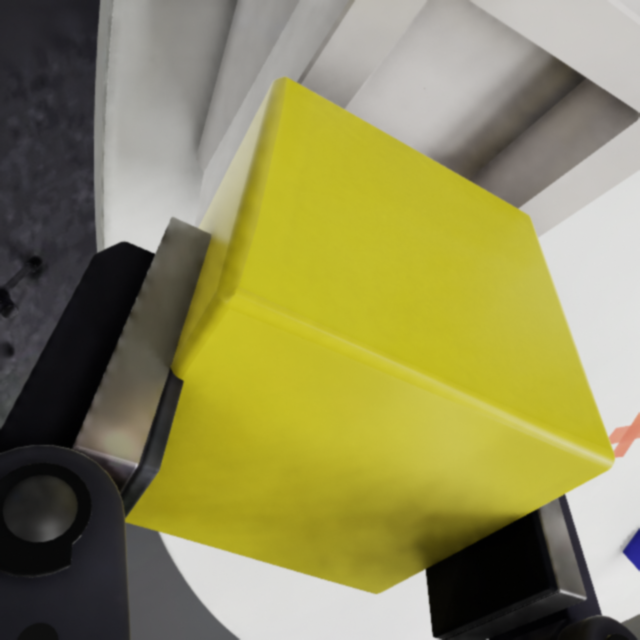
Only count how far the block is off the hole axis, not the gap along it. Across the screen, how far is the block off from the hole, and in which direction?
24.1 mm to the left

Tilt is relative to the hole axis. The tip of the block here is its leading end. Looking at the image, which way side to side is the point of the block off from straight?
Left

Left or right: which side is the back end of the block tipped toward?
Right

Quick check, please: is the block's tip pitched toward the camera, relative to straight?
No

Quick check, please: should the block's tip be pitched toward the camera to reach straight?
Yes

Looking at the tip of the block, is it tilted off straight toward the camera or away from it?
Away
